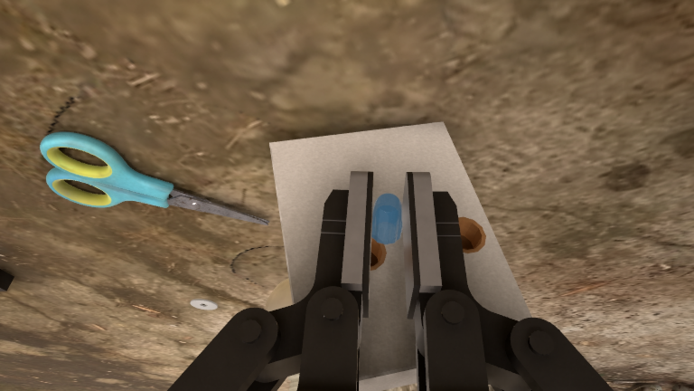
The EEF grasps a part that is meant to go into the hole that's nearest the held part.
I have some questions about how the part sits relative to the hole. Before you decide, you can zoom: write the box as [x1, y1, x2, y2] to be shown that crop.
[310, 170, 440, 300]
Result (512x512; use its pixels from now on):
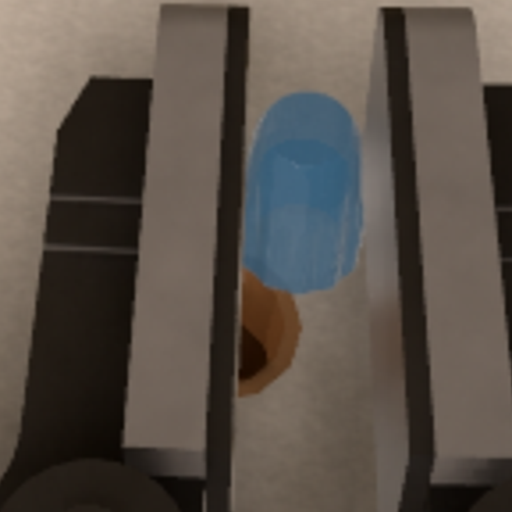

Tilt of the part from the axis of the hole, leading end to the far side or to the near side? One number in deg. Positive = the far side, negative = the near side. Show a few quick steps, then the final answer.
Leading end at (298, 241)
10 mm back along its center line: (304, 177)
If it were straight, that would be at (313, 181)
The difference has a component of 2.4 px to the far side
At about 10.14 px/mm, that's 2.4 / 10.14 = 0.2 mm
Its rear end leans asin(0.2 / 10) = 1° that way, so its leading end points to the near side
So: -1

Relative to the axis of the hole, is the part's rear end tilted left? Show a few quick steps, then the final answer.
Leading end at (298, 241)
10 mm back along its center line: (304, 177)
If it were straight, that would be at (313, 181)
The difference has a component of 10.3 px left
At about 12.05 px/mm, that's 10.3 / 12.05 = 0.9 mm
Its rear end leans asin(0.9 / 10) = 5° that way, so its leading end points right
So: yes

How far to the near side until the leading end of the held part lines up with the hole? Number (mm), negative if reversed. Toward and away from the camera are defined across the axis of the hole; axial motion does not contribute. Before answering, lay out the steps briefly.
Leading end at (298, 241), hole at (216, 321)
Gap along the axis ≈ 6.8 mm
Pushed straight in, it lands at (289, 278)
Its miss has a component of 59.0 px to the far side
Scale that way ≈ 9.81 px/mm
Offset = 59.0 / 9.81 = 6.0 mm
So: 6.0

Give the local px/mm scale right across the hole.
11.2
